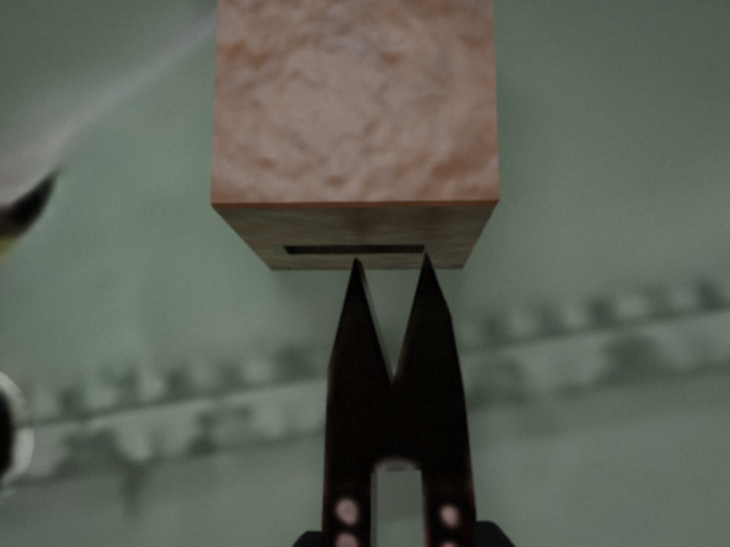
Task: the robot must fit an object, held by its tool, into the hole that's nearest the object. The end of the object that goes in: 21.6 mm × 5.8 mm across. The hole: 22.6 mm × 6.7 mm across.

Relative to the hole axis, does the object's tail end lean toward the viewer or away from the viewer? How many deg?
Away, 1°
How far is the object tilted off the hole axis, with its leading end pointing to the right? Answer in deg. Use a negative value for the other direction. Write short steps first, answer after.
Leading end at [393, 255]
30 mm back along its center line: [396, 449]
If it were straight, that would be at [395, 449]
The difference has a component of 1.8 px to the right
At about 6.59 px/mm, that's 1.8 / 6.59 = 0.3 mm
Its tail end leans asin(0.3 / 30) = 1° that way, so its leading end points to the left
Final answer: -1
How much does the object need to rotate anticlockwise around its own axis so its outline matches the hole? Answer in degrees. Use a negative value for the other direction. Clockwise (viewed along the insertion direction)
-8
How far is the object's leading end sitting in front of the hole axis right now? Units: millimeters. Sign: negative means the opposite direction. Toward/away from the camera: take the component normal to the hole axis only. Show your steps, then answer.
Leading end at [393, 255], hole at [354, 249]
Gap along the axis ≈ 1.6 mm
Pushed straight in, it lands at [393, 245]
Its miss has a component of 3.7 px toward the viewer
Scale that way ≈ 1.3 px/mm
Offset = 3.7 / 1.3 = 2.8 mm
Final answer: 2.8
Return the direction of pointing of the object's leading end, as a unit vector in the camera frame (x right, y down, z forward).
[-0.01, -0.99, 0.15]
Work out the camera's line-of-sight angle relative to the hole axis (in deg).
78°
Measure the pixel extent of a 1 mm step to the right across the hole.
6.1
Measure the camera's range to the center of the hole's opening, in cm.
11.7 cm
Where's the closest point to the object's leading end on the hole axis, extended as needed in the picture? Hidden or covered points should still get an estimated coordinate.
[354, 259]
